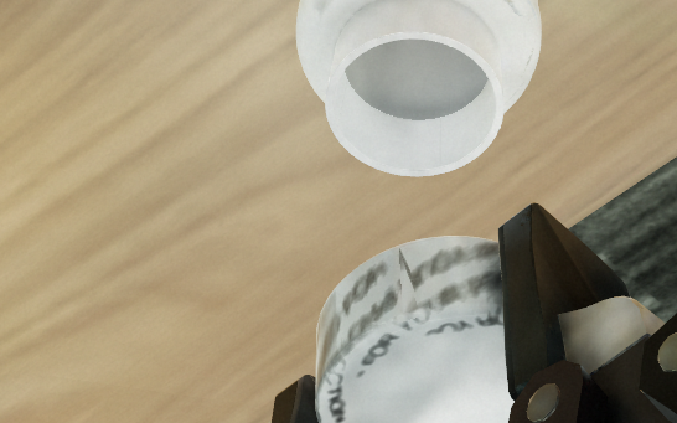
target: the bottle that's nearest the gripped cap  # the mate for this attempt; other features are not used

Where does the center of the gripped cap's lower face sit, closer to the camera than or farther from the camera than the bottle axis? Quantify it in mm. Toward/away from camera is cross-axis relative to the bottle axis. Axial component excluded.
Farther, 14.9 mm
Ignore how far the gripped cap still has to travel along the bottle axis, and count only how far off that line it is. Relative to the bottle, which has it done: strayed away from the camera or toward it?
away
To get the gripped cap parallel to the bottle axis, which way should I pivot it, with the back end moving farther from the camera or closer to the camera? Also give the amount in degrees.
0°
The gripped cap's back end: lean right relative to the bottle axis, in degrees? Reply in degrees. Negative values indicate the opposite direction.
6
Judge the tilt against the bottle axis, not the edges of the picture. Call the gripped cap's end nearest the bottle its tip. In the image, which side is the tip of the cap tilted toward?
Left
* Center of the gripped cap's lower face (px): (442, 322)
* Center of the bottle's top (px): (414, 108)
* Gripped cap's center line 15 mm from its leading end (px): (452, 397)
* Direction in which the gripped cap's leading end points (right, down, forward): [-0.10, -0.59, 0.80]
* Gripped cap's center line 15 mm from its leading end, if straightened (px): (441, 397)
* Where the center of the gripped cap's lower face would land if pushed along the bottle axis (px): (445, 175)
